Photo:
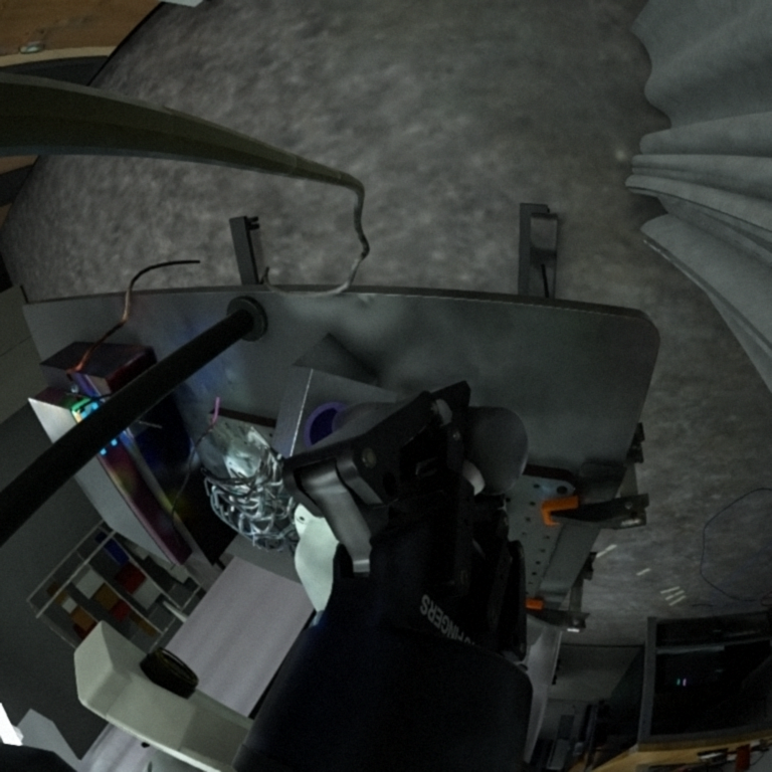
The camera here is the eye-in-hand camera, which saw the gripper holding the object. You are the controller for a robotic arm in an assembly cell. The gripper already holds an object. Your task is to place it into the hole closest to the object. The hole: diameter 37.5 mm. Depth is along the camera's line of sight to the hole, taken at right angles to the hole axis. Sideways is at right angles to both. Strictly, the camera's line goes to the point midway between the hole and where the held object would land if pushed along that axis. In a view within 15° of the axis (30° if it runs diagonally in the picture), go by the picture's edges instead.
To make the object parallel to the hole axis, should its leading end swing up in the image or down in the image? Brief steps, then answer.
Leading end at (345, 425)
50 mm back along its center line: (381, 432)
If it were straight, that would be at (381, 439)
The difference has a component of 6.3 px up in the image
At about 1.55 px/mm, that's 6.3 / 1.55 = 4.1 mm
Its rear end leans asin(4.1 / 50) = 5° that way, so its leading end points down in the image
Answer: up
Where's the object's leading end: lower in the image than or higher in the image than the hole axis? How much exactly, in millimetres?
9.1 mm higher
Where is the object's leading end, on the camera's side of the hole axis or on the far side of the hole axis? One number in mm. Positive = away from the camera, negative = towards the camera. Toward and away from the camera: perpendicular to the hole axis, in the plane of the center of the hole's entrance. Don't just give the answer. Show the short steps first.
Leading end at (345, 425), hole at (332, 432)
Gap along the axis ≈ 2.3 mm
Pushed straight in, it lands at (344, 424)
Its miss has a component of 7.6 px away from the camera
Scale that way ≈ 1.17 px/mm
Offset = 7.6 / 1.17 = 6.5 mm
Answer: 6.5
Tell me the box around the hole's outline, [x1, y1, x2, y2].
[309, 408, 355, 456]
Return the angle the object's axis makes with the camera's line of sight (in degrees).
28
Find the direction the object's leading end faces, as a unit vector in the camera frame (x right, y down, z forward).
[-0.55, -0.01, 0.84]
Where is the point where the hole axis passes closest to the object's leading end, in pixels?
(334, 433)
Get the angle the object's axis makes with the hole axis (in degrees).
5
